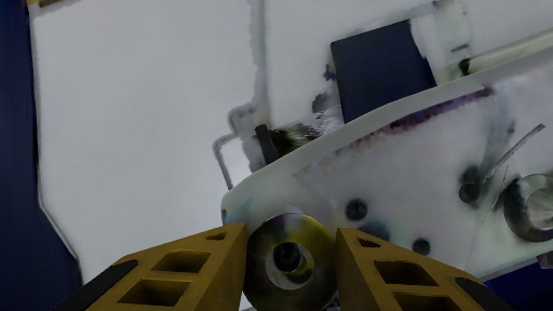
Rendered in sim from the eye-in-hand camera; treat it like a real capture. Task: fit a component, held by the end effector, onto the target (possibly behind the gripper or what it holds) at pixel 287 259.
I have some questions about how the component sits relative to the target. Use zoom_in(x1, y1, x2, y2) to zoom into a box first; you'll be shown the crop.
zoom_in(210, 161, 360, 311)
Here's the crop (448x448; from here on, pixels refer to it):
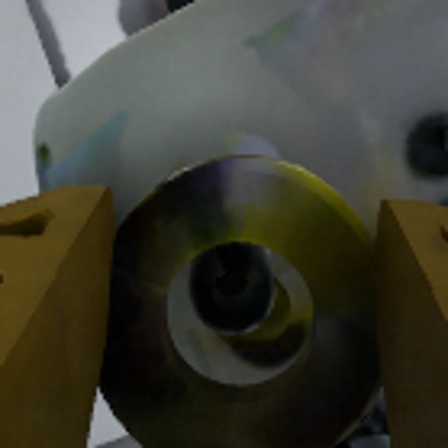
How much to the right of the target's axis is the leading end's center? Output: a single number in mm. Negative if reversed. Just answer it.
0.2
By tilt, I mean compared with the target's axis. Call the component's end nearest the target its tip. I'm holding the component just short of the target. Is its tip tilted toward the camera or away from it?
Away from the camera.
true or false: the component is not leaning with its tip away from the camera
false
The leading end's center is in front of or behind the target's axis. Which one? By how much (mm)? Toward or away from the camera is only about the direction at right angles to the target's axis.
0.2 mm in front
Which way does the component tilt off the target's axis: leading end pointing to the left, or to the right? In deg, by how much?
4° right
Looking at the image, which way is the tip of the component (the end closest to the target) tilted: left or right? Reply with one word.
right
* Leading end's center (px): (236, 305)
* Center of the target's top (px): (233, 293)
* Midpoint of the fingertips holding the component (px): (243, 229)
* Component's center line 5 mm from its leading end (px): (235, 320)
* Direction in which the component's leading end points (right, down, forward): [0.07, 0.07, 1.00]
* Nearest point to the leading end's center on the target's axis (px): (235, 307)
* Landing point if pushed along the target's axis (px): (234, 291)
